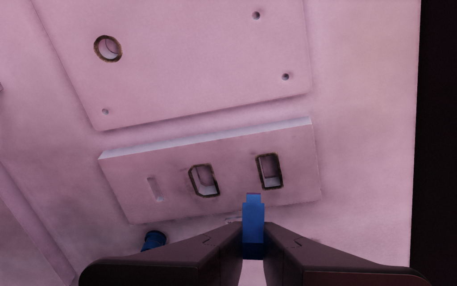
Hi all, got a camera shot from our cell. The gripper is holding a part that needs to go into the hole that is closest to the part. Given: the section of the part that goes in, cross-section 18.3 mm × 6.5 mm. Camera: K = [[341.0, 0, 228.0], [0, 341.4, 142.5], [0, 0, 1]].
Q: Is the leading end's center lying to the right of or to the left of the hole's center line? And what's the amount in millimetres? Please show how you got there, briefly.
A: Leading end at [253, 208], hole at [269, 172]
Gap along the axis ≈ 27.1 mm
Pushed straight in, it lands at [253, 173]
Its miss has a component of 15.9 px left
Scale that way ≈ 1.87 px/mm
Offset = 15.9 / 1.87 = 8.5 mm
Final answer: left, 8.5 mm

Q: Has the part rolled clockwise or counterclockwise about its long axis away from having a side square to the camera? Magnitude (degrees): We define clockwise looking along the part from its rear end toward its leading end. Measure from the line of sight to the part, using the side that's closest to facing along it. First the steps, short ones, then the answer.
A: Across its leading end, its midline runs from [246, 208] to [260, 208]
Square to the camera, that would run from [246, 208] to [260, 208]
So it's rolled about 0°
Final answer: 0°

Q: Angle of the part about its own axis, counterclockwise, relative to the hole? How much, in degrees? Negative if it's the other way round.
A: -12

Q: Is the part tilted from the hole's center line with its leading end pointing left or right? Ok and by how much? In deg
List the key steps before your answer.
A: Leading end at [253, 208]
20 mm back along its center line: [252, 239]
If it were straight, that would be at [253, 240]
The difference has a component of 0.2 px left
At about 2.38 px/mm, that's 0.2 / 2.38 = 0.1 mm
Its rear end leans asin(0.1 / 20) = 0° that way
Final answer: 0°

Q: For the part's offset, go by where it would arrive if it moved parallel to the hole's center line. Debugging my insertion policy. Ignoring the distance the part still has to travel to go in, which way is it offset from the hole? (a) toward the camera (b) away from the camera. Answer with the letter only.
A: b

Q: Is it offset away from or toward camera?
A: Away

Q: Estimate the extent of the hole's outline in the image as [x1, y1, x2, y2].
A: [257, 154, 281, 188]

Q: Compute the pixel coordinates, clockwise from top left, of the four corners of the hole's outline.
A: [257, 157], [274, 154], [281, 186], [264, 188]

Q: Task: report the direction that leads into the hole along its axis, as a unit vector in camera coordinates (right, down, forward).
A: [0.07, -0.52, 0.85]
